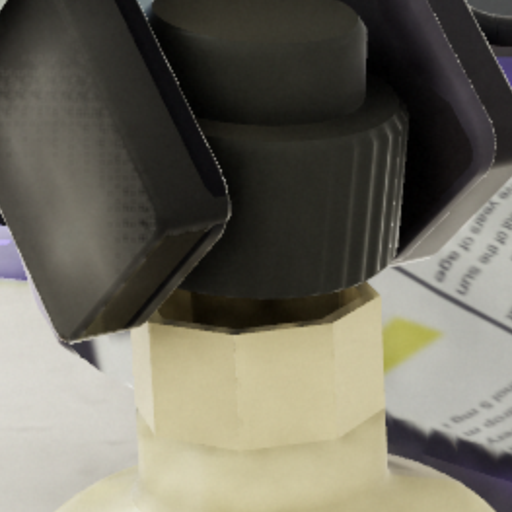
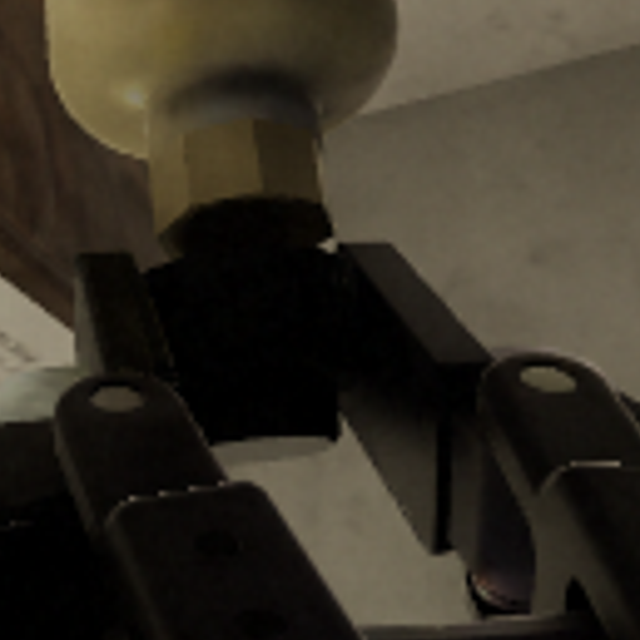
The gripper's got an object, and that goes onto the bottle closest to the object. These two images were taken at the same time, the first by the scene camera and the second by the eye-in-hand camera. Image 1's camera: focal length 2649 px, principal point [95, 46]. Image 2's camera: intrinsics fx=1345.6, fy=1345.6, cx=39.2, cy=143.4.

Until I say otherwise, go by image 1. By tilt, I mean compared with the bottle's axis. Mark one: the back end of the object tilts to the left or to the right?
right

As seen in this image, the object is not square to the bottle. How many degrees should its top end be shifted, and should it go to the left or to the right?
7 degrees, to the left

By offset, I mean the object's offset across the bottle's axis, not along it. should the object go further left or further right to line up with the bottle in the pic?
further right

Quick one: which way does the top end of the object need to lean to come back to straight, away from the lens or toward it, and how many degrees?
Away from the lens, 6°

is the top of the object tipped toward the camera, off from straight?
yes

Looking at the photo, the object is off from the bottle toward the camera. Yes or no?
Yes

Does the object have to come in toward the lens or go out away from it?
out
